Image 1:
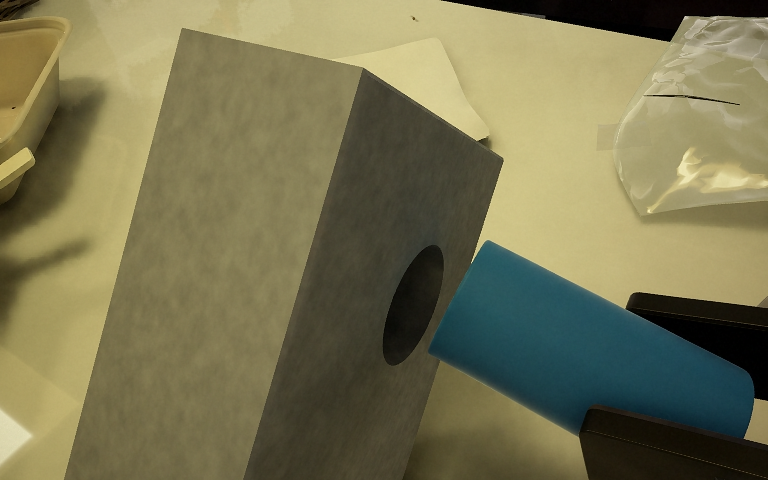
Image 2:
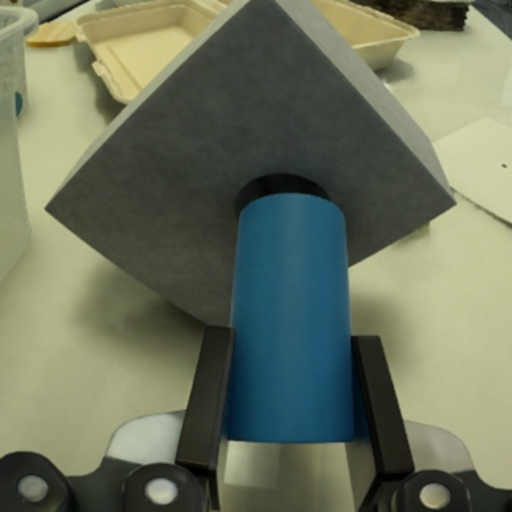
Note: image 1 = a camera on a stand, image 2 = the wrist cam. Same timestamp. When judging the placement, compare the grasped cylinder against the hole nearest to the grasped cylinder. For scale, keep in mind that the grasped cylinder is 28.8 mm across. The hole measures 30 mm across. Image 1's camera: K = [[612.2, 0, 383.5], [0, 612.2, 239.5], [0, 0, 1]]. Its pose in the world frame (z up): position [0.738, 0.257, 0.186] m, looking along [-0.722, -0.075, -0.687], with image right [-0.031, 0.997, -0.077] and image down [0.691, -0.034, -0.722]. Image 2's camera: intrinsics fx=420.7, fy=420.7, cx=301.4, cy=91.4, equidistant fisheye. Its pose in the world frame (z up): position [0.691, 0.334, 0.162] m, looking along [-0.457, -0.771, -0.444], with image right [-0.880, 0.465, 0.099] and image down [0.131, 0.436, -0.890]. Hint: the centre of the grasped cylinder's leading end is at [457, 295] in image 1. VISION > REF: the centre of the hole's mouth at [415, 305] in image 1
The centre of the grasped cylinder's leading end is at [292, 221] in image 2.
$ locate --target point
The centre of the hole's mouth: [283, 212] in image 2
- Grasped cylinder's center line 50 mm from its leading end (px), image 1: [670, 409]
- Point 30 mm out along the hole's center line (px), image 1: [538, 353]
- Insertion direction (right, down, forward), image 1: [-0.86, -0.30, 0.41]
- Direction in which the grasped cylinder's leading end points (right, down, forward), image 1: [-0.87, -0.46, 0.19]
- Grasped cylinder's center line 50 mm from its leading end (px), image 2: [290, 405]
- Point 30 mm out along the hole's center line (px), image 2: [277, 292]
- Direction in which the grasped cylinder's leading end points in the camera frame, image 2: [0.00, -0.67, 0.74]
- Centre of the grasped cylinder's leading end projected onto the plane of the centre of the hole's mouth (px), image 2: [293, 198]
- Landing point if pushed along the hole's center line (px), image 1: [419, 281]
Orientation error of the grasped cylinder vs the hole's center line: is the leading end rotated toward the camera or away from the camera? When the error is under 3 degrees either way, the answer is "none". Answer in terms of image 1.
Toward
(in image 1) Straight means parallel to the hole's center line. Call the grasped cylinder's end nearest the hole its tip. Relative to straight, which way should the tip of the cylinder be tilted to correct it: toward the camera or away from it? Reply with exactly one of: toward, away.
away
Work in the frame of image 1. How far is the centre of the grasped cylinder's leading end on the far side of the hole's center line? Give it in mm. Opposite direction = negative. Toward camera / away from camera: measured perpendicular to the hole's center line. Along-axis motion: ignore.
-3
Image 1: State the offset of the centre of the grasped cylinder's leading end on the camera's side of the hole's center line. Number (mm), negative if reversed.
+3
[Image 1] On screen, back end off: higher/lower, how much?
Lower, 7°
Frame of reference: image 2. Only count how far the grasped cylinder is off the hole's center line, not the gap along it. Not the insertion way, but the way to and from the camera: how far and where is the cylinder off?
6 mm too close to the camera
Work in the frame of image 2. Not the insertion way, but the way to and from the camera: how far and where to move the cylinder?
6 mm farther from the camera
